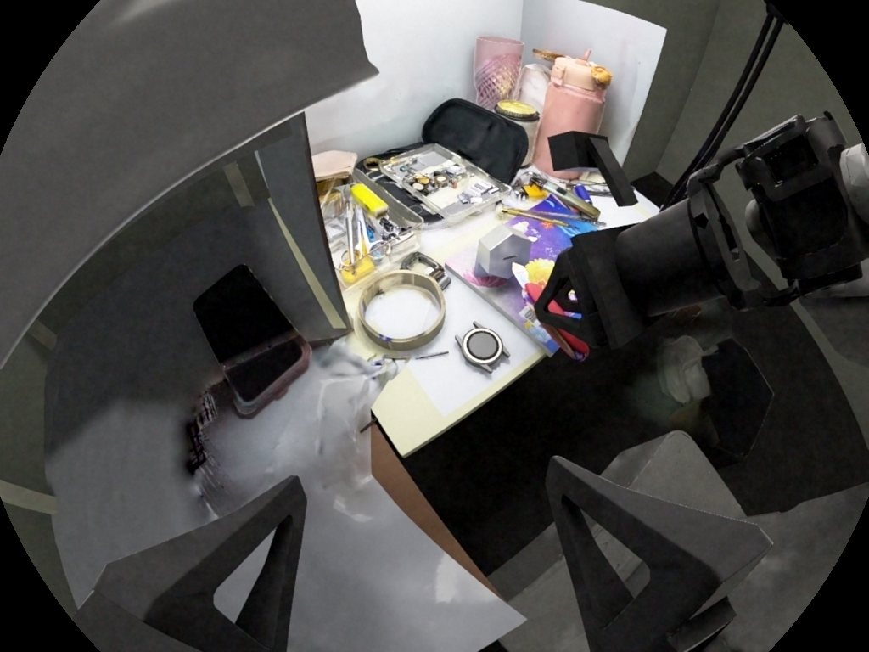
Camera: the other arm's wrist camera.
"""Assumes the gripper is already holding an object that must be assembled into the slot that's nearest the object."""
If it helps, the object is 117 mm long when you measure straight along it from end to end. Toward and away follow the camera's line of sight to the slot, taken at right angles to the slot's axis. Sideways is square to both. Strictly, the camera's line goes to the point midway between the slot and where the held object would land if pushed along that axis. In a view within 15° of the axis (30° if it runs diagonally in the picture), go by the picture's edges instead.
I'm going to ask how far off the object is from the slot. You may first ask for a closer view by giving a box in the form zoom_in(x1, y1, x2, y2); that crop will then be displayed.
zoom_in(470, 220, 570, 320)
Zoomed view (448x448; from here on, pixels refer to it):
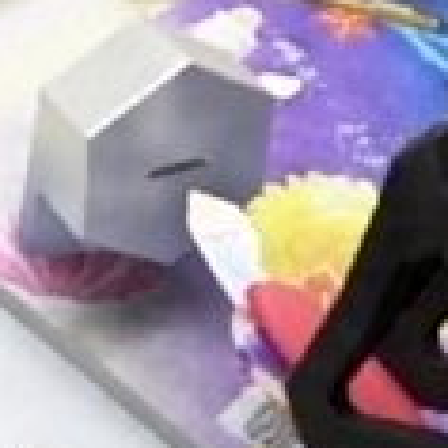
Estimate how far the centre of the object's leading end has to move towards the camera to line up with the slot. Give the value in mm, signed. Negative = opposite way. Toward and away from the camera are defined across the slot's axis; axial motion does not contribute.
5
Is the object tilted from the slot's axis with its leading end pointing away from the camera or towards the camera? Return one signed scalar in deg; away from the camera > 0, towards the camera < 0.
-10
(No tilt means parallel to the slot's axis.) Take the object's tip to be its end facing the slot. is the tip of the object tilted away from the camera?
no
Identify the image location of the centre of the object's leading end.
[191, 192]
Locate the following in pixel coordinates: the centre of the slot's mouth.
[179, 167]
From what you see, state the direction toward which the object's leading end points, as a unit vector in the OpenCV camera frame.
[-0.40, -0.75, 0.53]
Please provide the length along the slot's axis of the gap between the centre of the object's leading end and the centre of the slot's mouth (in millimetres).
3
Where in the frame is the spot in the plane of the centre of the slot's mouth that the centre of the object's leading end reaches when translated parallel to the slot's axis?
[184, 184]
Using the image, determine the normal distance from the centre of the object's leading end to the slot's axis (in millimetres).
5
